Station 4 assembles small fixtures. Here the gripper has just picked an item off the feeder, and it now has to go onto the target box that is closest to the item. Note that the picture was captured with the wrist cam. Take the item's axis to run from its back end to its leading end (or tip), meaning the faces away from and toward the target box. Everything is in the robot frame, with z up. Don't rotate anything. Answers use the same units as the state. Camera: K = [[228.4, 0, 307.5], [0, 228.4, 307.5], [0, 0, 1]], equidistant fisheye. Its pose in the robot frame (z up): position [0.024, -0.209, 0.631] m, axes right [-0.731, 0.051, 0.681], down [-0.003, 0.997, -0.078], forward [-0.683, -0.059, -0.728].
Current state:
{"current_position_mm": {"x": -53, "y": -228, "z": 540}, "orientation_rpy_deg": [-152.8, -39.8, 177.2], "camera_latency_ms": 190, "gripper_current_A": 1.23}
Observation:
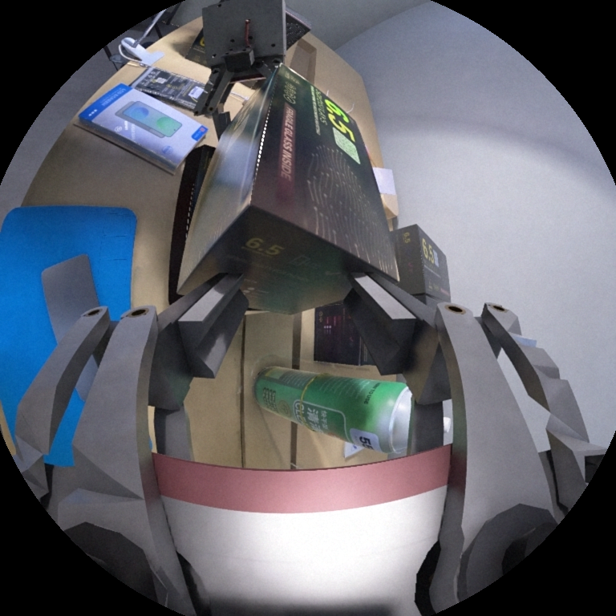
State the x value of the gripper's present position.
-53
